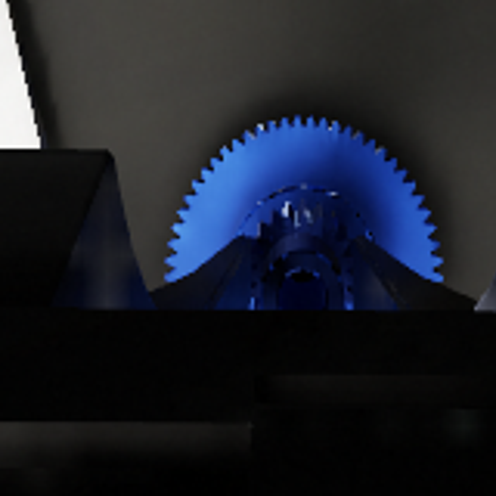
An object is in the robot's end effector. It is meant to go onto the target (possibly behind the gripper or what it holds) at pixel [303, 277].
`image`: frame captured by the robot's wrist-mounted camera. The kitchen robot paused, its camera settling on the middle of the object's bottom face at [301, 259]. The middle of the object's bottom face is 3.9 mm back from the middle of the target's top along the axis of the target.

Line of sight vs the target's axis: 8°
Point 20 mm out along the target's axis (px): [304, 295]
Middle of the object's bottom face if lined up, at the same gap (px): [303, 280]
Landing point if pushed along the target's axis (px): [301, 256]

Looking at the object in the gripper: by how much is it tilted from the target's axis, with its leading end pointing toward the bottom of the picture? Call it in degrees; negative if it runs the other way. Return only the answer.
-10

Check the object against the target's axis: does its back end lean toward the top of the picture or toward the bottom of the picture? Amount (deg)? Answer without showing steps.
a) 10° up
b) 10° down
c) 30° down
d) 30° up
b

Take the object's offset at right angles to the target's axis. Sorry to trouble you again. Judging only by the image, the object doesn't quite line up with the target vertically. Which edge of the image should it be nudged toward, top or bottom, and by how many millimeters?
Bottom, 3.6 mm
